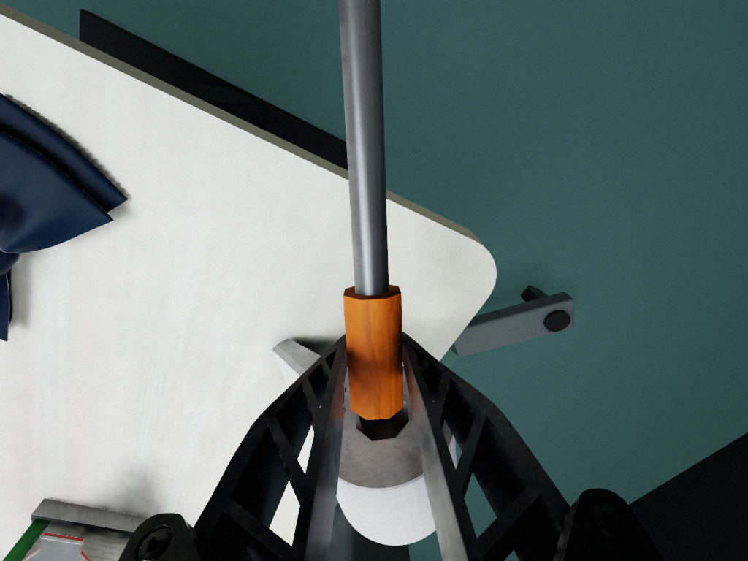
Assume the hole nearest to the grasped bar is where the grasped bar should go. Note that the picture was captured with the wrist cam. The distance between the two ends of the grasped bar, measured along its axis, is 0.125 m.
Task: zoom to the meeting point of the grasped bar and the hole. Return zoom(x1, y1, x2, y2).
zoom(180, 150, 550, 520)
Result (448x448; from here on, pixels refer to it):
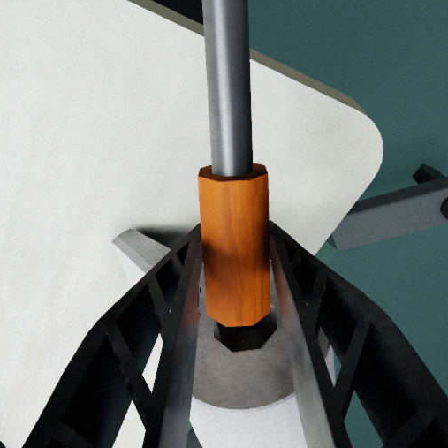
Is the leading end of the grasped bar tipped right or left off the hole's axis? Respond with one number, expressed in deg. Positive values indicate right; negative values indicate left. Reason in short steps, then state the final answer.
Leading end at (238, 306)
50 mm back along its center line: (230, 125)
If it were straight, that would be at (199, 147)
The difference has a component of 37.2 px right
At about 4.43 px/mm, that's 37.2 / 4.43 = 8.4 mm
Its rear end leans asin(8.4 / 50) = 10° that way, so its leading end points left
Answer: -10
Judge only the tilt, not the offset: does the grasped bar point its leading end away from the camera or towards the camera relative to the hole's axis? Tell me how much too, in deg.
towards, 14°
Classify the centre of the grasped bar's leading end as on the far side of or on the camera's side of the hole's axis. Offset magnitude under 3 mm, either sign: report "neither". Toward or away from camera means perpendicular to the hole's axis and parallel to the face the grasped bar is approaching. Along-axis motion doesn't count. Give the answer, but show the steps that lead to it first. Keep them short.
Leading end at (238, 306), hole at (244, 321)
Gap along the axis ≈ 15.1 mm
Pushed straight in, it lands at (247, 340)
Its miss has a component of 19.0 px towards the camera
Scale that way ≈ 2.92 px/mm
Offset = 19.0 / 2.92 = 6.5 mm
Answer: camera's side
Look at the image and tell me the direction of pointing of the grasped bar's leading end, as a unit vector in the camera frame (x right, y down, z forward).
[0.04, 0.97, 0.25]
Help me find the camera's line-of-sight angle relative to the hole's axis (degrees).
38°
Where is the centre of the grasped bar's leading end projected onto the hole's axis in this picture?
(236, 287)
